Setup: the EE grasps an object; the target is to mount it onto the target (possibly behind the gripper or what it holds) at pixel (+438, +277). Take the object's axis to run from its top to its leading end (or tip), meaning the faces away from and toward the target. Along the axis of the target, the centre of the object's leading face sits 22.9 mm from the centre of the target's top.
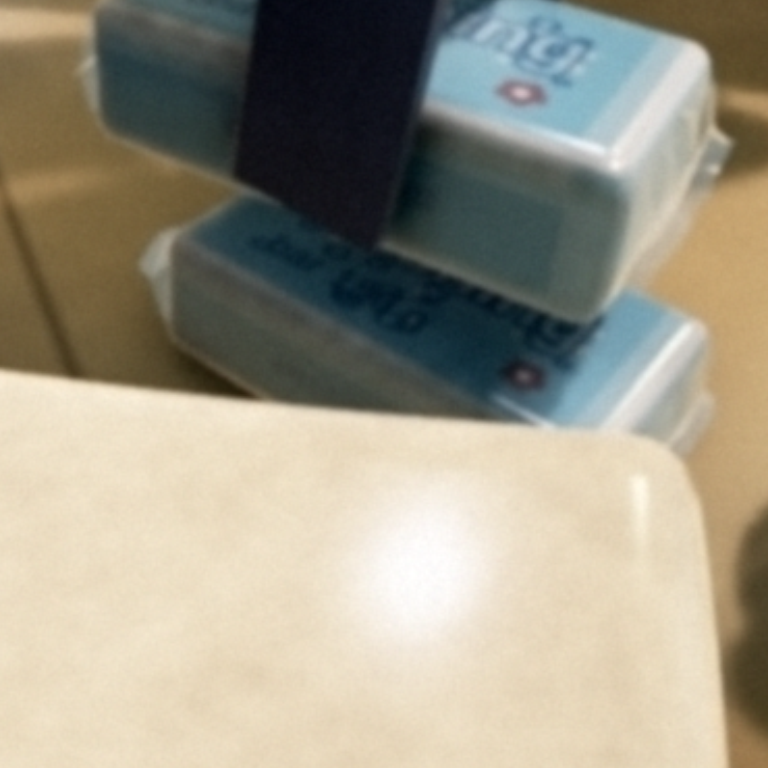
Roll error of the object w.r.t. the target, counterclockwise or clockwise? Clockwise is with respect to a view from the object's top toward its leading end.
counterclockwise
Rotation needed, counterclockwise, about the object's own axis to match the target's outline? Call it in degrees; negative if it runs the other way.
-7
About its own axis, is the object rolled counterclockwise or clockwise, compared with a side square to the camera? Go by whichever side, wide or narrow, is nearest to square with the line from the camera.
clockwise
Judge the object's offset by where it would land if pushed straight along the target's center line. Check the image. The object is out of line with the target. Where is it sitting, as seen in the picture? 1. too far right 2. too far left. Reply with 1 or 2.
2
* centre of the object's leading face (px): [390, 163]
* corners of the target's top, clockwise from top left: [169, 231], [322, 140], [711, 321], [593, 468]
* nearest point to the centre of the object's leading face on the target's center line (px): [454, 173]
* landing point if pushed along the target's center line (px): [378, 268]
